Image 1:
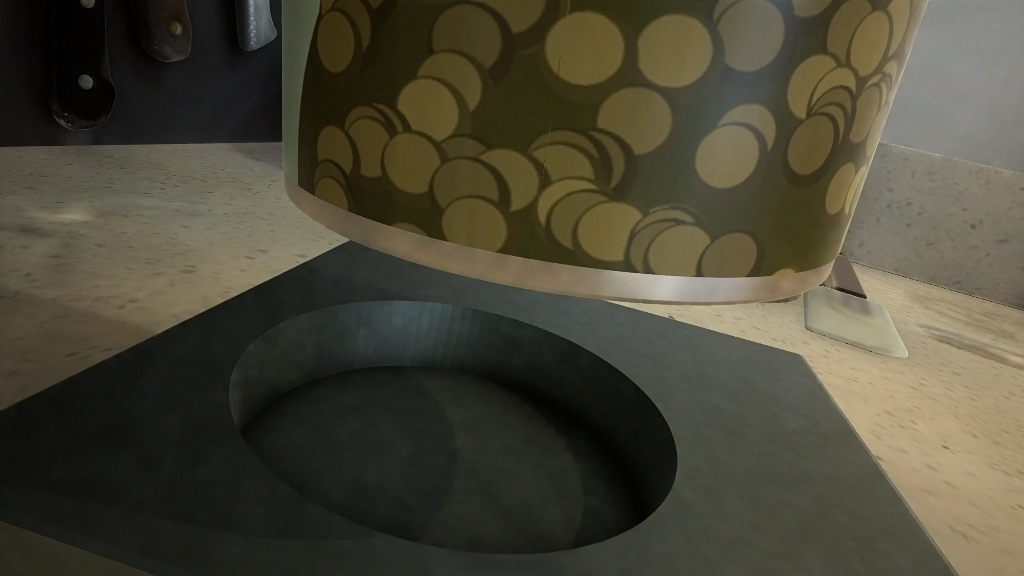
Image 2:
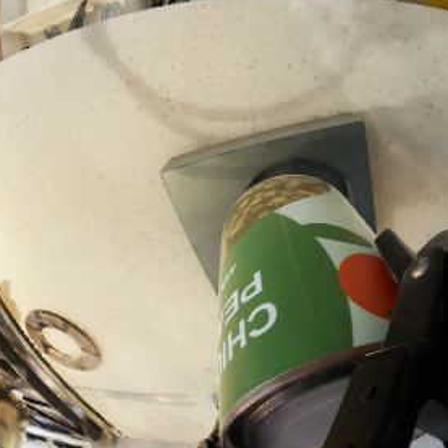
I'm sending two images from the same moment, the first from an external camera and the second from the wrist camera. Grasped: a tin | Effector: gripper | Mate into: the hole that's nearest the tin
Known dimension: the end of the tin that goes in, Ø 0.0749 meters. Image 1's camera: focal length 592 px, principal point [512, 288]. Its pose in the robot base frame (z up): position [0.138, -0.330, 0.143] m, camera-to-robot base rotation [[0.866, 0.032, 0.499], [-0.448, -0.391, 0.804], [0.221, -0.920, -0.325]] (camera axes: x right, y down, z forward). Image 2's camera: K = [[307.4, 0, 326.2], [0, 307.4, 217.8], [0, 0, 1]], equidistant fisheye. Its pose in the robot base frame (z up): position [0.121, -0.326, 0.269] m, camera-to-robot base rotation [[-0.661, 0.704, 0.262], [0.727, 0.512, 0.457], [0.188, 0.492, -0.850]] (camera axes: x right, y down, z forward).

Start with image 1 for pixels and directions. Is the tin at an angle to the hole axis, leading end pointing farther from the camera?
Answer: yes

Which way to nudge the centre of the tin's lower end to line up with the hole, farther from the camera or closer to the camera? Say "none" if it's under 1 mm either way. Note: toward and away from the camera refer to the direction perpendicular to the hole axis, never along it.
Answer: farther

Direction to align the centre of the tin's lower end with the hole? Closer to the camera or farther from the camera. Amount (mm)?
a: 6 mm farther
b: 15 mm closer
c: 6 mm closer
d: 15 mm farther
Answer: a

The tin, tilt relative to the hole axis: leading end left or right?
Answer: right

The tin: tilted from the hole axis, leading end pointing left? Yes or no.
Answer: no

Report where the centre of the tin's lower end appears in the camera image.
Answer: [555, 203]

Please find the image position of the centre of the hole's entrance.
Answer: [465, 388]

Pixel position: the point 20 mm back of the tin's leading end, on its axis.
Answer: [579, 59]

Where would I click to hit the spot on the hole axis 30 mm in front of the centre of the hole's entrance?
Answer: [502, 226]

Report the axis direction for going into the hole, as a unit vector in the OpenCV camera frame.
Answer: [-0.22, 0.92, 0.32]

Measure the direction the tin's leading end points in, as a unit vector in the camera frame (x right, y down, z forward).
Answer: [-0.13, 0.92, 0.36]

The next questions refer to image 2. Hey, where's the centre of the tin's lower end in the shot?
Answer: [290, 239]

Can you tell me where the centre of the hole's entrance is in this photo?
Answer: [298, 212]

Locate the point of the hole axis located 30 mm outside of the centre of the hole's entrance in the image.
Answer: [304, 236]

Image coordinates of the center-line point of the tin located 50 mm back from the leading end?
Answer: [309, 297]

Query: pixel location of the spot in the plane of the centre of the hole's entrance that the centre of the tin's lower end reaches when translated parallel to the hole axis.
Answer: [285, 208]

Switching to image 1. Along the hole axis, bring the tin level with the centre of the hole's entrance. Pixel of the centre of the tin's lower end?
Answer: [501, 414]

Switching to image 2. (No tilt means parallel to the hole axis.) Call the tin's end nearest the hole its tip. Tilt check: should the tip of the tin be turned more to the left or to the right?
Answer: right
